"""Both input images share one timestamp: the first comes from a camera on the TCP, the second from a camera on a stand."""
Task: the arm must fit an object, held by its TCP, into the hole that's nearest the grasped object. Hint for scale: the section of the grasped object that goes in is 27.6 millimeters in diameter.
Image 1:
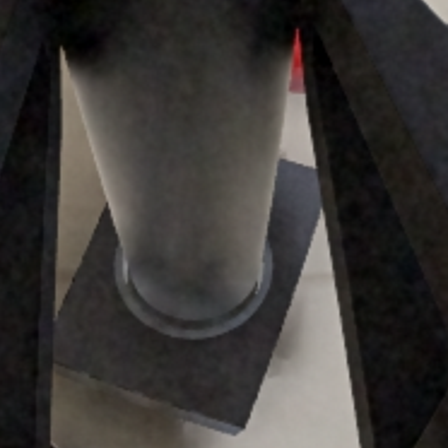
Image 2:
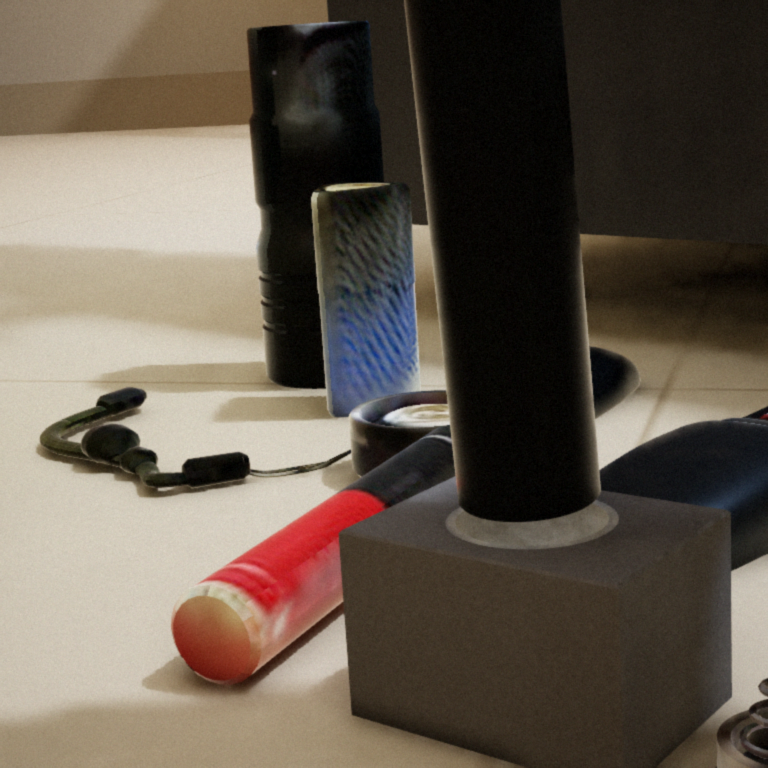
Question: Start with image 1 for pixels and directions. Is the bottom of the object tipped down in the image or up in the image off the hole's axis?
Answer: Down
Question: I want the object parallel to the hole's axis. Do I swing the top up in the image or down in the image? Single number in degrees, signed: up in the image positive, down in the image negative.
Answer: -3
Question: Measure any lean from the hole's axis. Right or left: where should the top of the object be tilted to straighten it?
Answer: right
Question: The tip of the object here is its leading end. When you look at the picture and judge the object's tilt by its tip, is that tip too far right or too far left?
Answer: The tip is too far right.
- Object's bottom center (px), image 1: (195, 259)
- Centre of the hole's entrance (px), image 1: (193, 264)
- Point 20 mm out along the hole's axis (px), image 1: (195, 244)
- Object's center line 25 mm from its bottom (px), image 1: (192, 226)
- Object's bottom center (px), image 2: (529, 497)
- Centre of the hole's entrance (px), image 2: (531, 519)
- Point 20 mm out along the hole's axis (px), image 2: (527, 419)
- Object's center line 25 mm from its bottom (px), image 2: (517, 373)
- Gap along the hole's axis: 4.4 mm
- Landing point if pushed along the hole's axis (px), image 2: (530, 518)
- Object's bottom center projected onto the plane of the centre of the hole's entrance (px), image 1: (194, 263)
